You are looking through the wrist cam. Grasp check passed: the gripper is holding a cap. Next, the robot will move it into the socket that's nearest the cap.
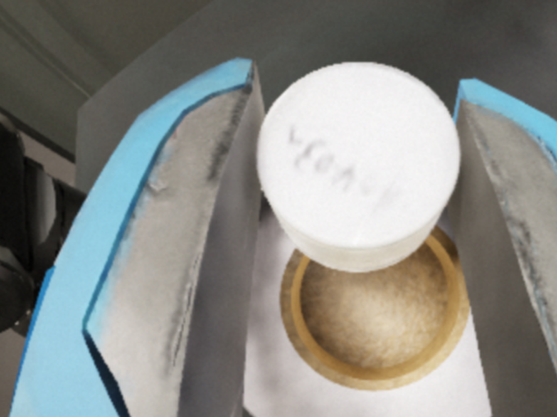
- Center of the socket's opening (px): (376, 298)
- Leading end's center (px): (357, 186)
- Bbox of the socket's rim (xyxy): [291, 215, 459, 380]
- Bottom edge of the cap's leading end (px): (358, 272)
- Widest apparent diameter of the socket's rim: 169 px
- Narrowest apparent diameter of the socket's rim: 163 px
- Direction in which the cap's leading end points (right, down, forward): [0.03, 0.42, 0.91]

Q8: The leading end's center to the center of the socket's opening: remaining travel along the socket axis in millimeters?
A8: Hard to tell when looking along the axis: roughly 0 to 9 mm. A side view would settle it.
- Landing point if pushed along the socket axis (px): (358, 191)
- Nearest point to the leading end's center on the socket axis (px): (376, 300)

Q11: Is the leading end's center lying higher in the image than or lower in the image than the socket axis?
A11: Higher

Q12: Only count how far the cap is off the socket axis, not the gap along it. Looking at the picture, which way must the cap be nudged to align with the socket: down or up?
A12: Down

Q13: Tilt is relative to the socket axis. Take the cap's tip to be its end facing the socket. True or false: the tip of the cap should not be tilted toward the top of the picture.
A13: False
